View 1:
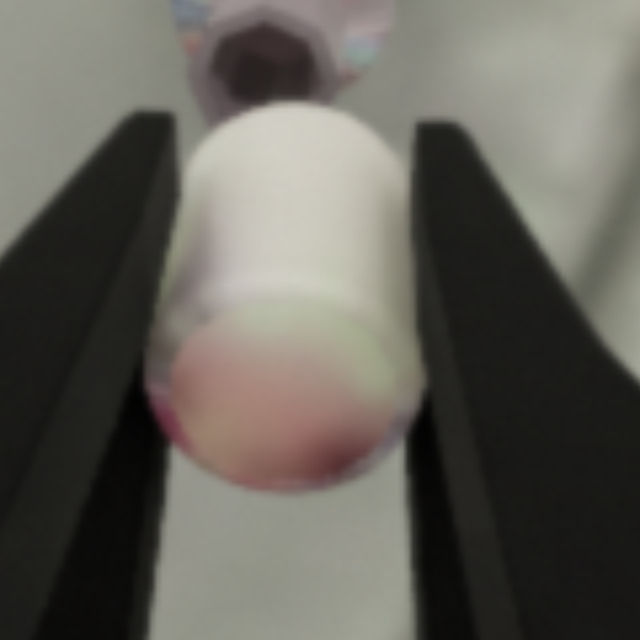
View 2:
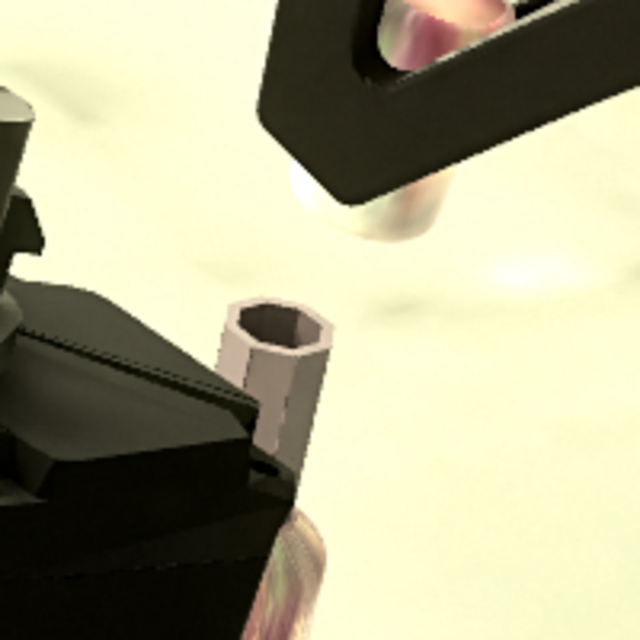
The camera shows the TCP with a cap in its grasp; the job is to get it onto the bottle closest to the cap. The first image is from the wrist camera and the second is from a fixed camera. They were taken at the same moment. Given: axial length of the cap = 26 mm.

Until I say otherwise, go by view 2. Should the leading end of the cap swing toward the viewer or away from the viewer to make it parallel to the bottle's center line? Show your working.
If it were straight, the cap would be seen about 63° from end-on
It's seen about 62° from end-on
Its back end leans 63 - 62 = 1° toward the viewer, so its leading end points away from the viewer
Final answer: Toward

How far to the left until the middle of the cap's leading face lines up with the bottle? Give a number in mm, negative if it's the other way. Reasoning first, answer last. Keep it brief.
Leading end at [360, 202], bottle at [280, 325]
Gap along the axis ≈ 15.7 mm
Pushed straight on, it lands at [330, 330]
Its miss has a component of 50.6 px to the right
Scale that way ≈ 9.13 px/mm
Offset = 50.6 / 9.13 = 5.5 mm
Final answer: 5.5

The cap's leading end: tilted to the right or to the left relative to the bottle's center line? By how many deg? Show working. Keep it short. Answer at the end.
Leading end at [360, 202]
20 mm back along its center line: [423, 40]
If it were straight, that would be at [400, 30]
The difference has a component of 24.3 px to the right
At about 9.67 px/mm, that's 24.3 / 9.67 = 2.5 mm
Its back end leans asin(2.5 / 20) = 7° that way, so its leading end points to the left
Final answer: 7° left

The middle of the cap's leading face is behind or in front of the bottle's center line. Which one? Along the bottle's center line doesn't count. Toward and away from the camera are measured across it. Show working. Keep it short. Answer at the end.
View 2: leading end at [360, 202], bottle at [280, 325]
View 1: leading end at [296, 198], bottle at [264, 79]
Let g be the gap along the axis, d the offset away from view 2's camera, and s the offset to the right in view 2
s ≈ 5.5 mm
In view 2 it looks 14.5 mm out along the axis: 0.88 g + 0.48 d = 14.5
In view 1 it looks 4.2 mm across the axis (right is positive): 0.84 d + 0.55 s = 4.2
Solving: g = 15.7 mm, d = 1.4 mm
Final answer: Behind
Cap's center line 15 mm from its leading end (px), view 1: [289, 302]
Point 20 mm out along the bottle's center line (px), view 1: [246, 156]
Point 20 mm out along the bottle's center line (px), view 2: [316, 161]
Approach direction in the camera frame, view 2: [-0.15, 0.77, 0.62]
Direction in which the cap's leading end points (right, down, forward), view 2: [-0.27, 0.71, 0.65]
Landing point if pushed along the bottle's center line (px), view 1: [304, 134]

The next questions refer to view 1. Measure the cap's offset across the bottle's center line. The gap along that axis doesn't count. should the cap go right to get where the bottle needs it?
no

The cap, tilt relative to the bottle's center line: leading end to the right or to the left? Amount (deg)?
2° left

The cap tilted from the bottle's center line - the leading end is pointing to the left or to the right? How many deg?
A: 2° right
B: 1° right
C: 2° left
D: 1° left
C
